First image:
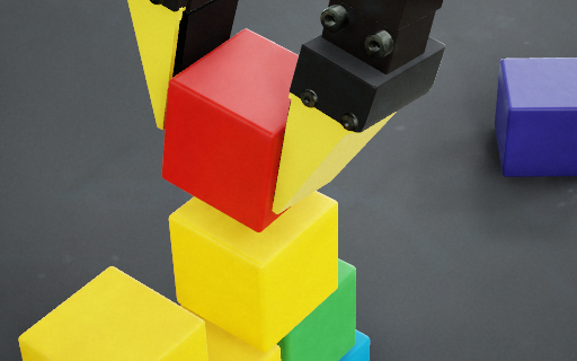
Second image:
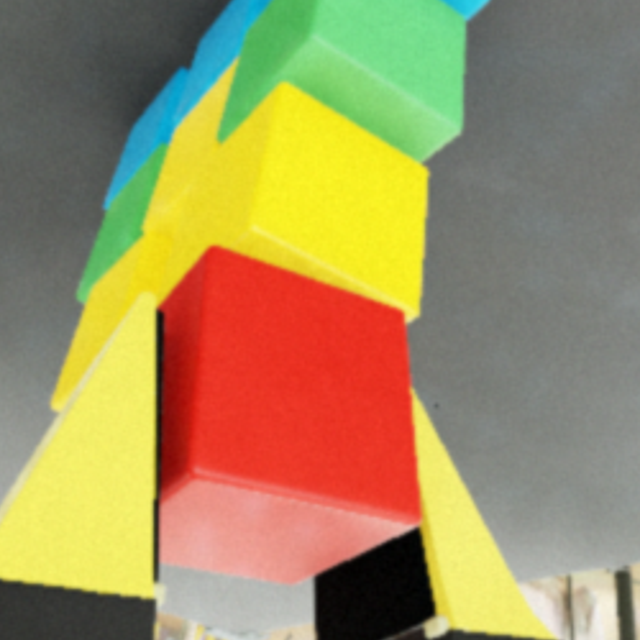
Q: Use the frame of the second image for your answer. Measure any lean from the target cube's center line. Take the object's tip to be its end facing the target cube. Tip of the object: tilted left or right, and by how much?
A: Left by 8°

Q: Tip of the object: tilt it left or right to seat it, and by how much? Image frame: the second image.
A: Right by 8°

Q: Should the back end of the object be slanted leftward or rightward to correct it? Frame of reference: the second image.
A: It should be slanted leftward.

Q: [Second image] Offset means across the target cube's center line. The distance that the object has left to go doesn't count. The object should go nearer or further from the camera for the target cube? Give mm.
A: Further, 4.9 mm.

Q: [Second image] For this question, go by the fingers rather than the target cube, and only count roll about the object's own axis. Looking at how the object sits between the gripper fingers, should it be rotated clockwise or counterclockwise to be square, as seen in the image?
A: Clockwise

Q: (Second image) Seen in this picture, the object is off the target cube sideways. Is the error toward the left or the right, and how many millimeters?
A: Toward the left, 2.7 mm

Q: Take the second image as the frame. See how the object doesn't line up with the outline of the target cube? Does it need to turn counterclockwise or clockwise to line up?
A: clockwise

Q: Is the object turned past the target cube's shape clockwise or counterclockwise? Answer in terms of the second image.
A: counterclockwise
